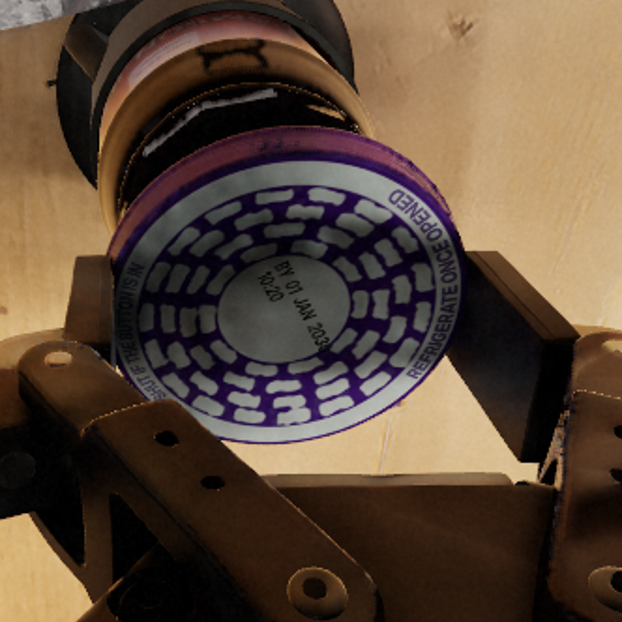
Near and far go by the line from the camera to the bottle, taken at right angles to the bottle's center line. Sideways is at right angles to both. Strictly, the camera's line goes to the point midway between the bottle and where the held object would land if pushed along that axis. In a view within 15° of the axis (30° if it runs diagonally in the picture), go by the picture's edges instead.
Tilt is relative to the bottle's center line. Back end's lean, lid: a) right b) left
b

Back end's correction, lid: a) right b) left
a

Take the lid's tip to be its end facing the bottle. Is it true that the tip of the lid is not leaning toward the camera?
No

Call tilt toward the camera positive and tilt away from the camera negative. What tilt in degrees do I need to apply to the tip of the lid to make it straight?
-9°

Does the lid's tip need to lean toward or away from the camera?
It needs to lean away from the camera.

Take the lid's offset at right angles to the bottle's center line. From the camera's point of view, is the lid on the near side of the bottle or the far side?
The near side.

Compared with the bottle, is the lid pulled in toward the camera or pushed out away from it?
Pulled in
